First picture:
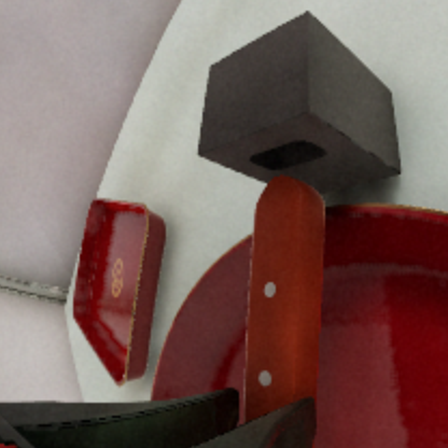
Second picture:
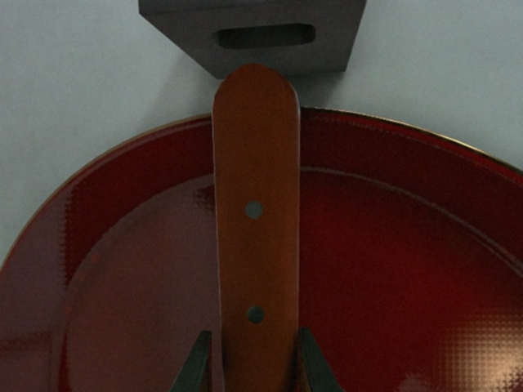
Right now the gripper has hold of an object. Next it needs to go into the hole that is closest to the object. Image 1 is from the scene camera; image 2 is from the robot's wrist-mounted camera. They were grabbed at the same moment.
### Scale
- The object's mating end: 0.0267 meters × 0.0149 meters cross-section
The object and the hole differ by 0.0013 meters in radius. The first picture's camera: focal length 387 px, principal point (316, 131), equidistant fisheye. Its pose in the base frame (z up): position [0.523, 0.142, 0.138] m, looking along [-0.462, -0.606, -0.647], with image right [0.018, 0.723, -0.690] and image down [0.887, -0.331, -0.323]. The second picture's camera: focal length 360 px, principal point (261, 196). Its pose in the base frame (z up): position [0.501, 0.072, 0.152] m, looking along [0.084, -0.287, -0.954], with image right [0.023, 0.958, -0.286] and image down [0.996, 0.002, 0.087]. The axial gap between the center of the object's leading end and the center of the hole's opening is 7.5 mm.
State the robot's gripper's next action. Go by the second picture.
Swing the object's tail end 5° farther from the camera, pivoting on its leading end. Shift the object 2.8 mm right and 7.7 mm closer to the camera. Then guide it straight in.
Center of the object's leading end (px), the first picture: (290, 182)
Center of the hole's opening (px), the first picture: (286, 156)
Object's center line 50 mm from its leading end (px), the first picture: (283, 313)
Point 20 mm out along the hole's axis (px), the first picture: (286, 207)
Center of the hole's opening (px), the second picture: (264, 37)
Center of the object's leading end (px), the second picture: (255, 71)
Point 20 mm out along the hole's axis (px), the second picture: (265, 108)
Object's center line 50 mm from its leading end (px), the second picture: (258, 232)
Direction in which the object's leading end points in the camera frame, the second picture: [-0.02, -1.00, 0.00]
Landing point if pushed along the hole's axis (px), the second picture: (255, 46)
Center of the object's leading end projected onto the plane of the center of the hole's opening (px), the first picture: (290, 164)

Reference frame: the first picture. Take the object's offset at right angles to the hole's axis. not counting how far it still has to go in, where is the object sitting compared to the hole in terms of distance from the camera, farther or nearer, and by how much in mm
farther, 8.0 mm
